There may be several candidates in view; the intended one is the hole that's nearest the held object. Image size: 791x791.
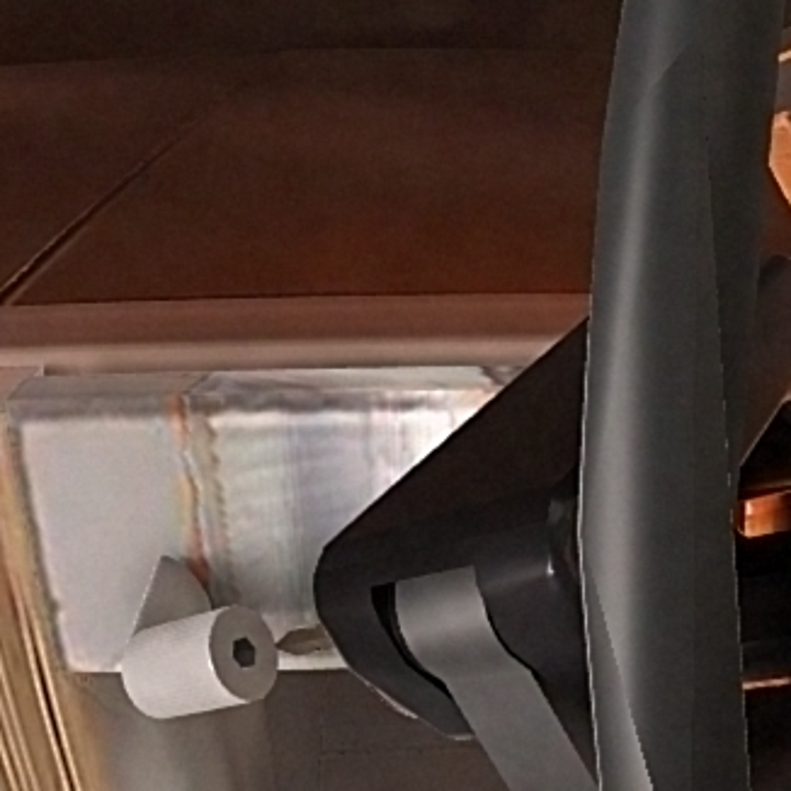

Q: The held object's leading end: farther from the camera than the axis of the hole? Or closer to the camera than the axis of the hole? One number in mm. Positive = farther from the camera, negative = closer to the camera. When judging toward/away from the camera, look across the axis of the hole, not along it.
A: 8.1
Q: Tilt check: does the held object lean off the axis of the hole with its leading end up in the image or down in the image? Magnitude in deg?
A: 1° up
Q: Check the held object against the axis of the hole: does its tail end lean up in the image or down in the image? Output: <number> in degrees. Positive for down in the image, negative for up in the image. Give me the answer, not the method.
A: 1
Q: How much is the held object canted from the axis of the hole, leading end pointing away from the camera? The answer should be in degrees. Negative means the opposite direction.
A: 7
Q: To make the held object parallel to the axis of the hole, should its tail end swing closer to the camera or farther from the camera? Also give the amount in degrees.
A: 7° farther
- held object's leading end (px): (277,645)
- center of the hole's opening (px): (244,653)
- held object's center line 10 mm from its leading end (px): (304,639)
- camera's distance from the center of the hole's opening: 27.5 cm
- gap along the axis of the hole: 3.0 mm
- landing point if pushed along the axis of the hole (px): (268,647)
